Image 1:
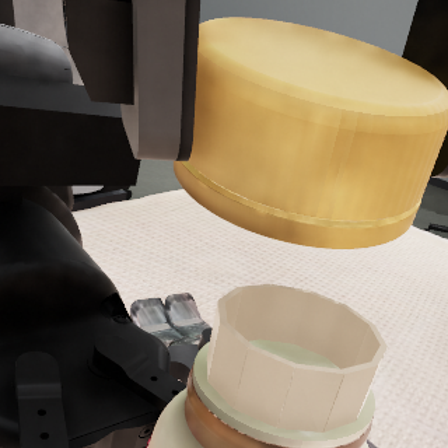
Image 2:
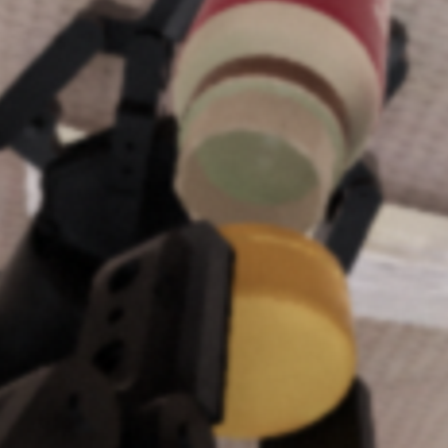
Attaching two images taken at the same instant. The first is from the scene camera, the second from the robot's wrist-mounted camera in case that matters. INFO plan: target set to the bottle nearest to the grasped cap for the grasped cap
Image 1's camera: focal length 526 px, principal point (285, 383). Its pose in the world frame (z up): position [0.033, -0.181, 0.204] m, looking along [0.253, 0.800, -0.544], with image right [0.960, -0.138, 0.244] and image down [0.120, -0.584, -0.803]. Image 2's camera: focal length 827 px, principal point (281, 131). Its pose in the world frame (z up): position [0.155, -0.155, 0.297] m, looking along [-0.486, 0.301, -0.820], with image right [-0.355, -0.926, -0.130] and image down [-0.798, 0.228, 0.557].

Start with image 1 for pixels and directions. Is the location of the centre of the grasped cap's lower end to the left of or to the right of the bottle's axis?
left
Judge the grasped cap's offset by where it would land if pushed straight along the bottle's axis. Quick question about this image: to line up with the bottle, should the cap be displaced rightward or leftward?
It should be displaced rightward.
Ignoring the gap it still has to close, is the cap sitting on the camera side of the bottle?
Yes
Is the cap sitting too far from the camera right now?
No
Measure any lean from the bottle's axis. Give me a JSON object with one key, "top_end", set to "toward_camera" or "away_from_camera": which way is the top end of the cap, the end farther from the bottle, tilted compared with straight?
{"top_end": "toward_camera"}
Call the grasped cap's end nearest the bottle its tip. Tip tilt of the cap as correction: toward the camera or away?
As correction, the tip should be tilted 11° toward the camera.
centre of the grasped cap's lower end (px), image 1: (297, 183)
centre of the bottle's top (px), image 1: (303, 323)
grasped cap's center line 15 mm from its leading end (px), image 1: (319, 83)
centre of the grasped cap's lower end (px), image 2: (246, 300)
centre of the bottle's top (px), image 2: (251, 189)
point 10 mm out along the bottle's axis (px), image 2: (243, 218)
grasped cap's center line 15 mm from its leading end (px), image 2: (249, 361)
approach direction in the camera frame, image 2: [0.13, -0.56, 0.82]
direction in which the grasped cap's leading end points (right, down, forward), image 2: [-0.06, -0.56, 0.83]
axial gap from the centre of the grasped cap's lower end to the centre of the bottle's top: 25.3 mm
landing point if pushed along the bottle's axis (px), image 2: (265, 217)
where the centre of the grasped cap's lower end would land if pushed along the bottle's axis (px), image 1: (263, 317)
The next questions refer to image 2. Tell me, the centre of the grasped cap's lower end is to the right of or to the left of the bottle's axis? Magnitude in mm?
right, 4.5 mm
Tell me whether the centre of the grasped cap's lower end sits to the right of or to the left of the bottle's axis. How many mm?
right, 4.5 mm
